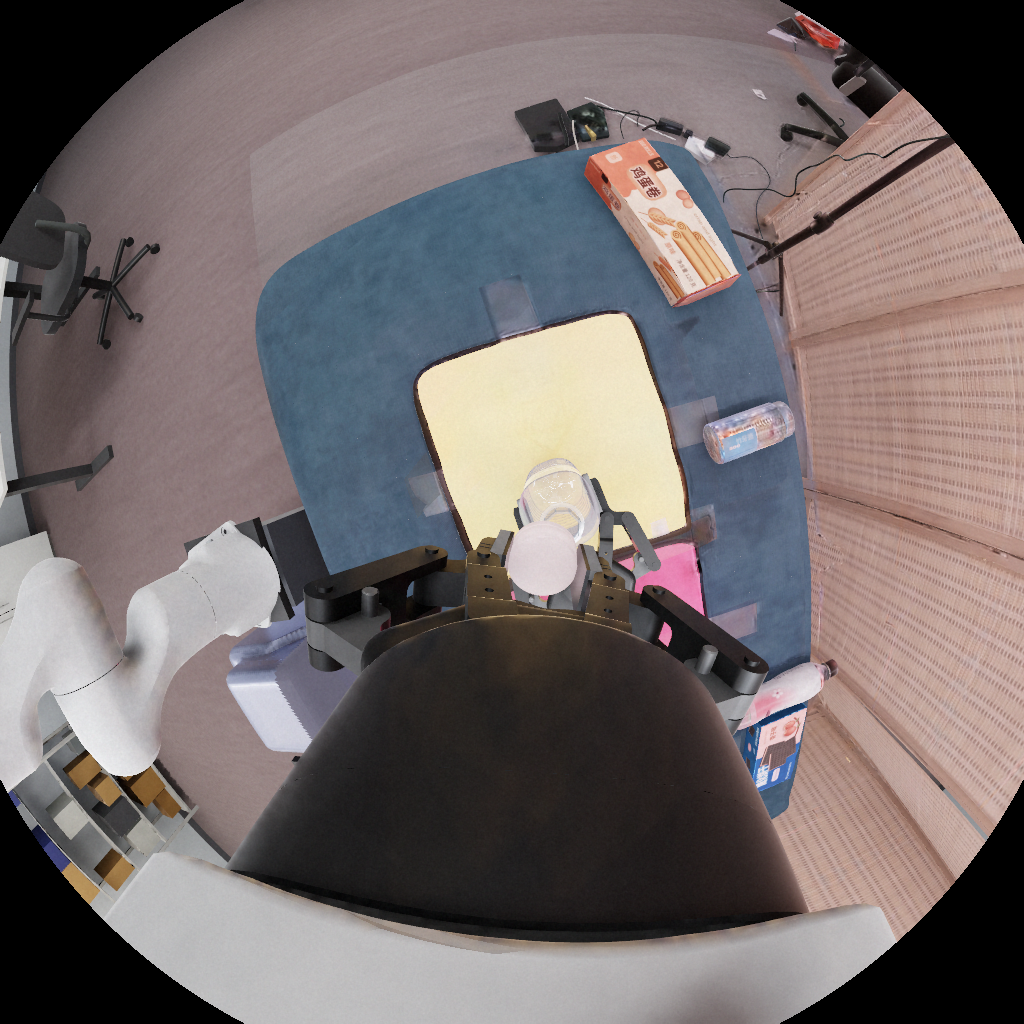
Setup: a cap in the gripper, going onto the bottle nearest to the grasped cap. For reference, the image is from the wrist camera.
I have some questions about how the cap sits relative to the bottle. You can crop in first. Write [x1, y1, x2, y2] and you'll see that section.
[460, 450, 630, 620]
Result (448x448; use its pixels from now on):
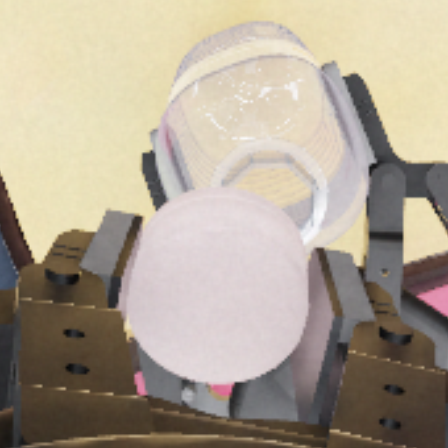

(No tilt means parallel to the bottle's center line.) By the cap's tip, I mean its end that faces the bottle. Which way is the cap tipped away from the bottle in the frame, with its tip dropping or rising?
rising

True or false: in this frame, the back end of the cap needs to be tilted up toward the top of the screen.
True

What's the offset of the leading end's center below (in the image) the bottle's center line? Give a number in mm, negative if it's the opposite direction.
-8

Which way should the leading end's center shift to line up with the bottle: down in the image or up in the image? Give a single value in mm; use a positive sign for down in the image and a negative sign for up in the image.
8

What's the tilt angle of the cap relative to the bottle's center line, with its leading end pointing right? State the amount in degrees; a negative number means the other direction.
2.5

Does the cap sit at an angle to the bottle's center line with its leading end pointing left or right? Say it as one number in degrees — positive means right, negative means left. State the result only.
2.5
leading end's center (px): [221, 264]
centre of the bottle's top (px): [270, 211]
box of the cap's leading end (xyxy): [135, 186, 307, 337]
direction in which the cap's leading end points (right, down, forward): [0.12, -0.38, 0.92]
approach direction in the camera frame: [0.08, -0.21, 0.97]
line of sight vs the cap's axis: 28.2°

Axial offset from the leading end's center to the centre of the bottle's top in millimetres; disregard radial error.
Hard to tell from this far: about 65 to 92 mm. A closer look would help.
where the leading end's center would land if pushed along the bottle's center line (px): [220, 179]
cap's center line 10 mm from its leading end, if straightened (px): [221, 282]
